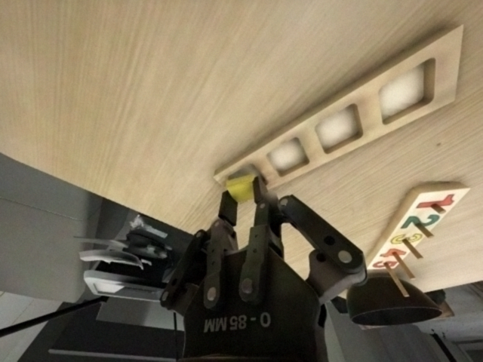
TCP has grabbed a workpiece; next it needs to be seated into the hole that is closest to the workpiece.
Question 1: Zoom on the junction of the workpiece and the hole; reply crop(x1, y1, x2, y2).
crop(190, 140, 290, 240)
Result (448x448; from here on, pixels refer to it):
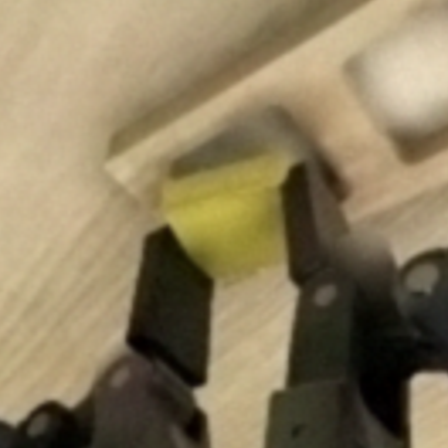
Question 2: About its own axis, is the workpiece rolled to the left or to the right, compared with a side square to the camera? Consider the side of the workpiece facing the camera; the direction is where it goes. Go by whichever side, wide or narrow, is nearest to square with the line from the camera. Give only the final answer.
Left
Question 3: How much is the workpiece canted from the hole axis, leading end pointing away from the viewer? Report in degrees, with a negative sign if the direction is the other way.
-8
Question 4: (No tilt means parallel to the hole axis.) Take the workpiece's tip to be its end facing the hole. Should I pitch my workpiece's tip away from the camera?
Yes.
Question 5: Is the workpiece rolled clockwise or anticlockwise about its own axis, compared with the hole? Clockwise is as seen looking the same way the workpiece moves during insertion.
Clockwise
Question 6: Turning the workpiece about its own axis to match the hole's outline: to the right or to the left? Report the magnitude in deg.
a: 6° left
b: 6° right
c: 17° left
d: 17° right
c
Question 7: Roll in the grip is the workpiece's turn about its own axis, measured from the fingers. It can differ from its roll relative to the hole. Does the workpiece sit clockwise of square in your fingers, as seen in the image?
Yes
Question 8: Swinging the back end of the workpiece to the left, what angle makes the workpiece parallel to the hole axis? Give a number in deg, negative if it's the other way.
+4
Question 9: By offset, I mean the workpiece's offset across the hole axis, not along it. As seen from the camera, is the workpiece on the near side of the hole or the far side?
far
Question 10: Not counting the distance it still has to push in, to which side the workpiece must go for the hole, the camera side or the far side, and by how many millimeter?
To the camera side, 2.2 mm.
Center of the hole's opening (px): (258, 182)
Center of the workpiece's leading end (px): (241, 203)
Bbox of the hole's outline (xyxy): [161, 99, 353, 253]
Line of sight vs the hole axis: 37°
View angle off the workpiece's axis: 47°
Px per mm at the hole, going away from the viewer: 3.1
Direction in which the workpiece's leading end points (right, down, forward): [-0.05, -0.71, 0.71]
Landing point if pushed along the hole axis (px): (242, 189)
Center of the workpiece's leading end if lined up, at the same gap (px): (258, 196)
